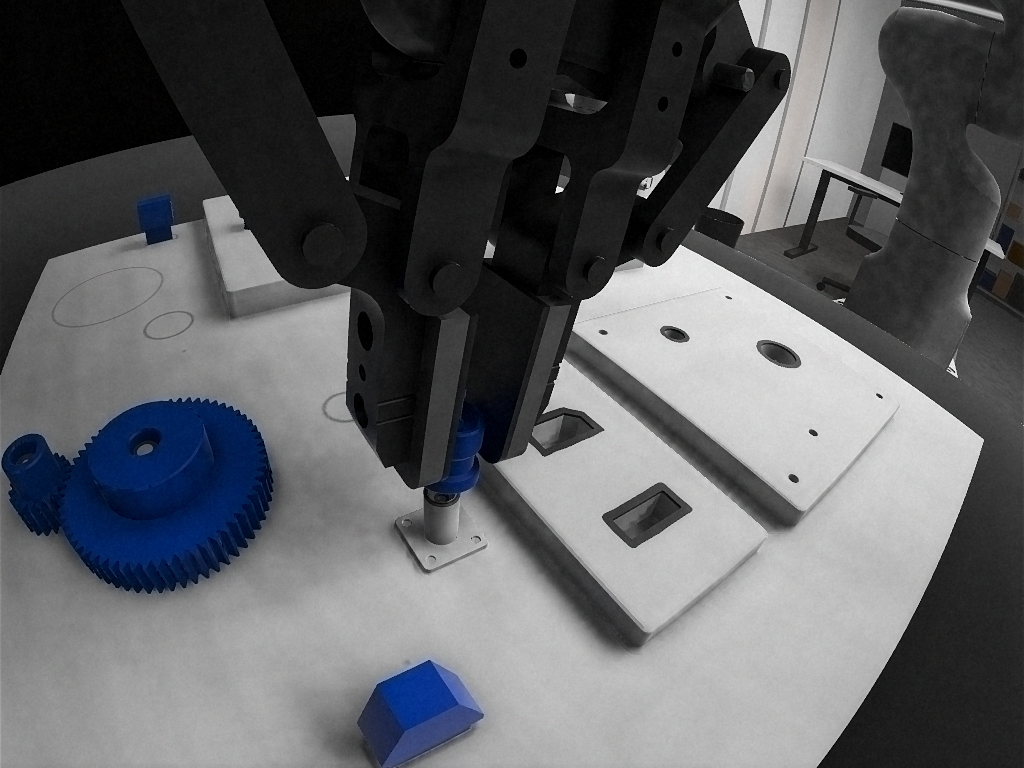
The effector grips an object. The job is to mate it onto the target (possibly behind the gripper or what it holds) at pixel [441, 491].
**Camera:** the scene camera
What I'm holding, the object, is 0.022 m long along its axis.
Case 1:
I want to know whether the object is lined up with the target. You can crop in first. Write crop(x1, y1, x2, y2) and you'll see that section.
crop(380, 440, 490, 550)
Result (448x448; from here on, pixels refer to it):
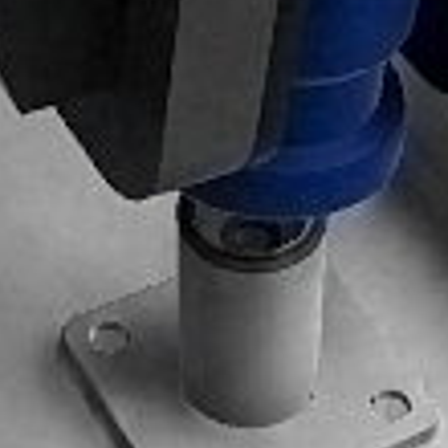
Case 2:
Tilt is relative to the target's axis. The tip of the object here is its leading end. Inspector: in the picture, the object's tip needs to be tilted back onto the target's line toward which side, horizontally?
Right
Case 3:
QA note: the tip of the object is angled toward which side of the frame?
Left
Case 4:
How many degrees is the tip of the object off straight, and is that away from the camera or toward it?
6.2°, toward the camera
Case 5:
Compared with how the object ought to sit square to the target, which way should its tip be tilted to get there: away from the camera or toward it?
Away from the camera
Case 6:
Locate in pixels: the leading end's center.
(265, 133)
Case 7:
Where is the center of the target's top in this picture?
(252, 208)
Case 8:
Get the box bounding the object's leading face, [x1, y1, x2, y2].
[128, 48, 401, 226]
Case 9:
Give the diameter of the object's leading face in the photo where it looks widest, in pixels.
274 px
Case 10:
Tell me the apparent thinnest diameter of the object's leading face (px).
176 px
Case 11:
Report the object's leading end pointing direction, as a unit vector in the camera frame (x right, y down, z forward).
[-0.18, 0.86, 0.49]
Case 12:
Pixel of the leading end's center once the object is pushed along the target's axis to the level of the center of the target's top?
(262, 208)
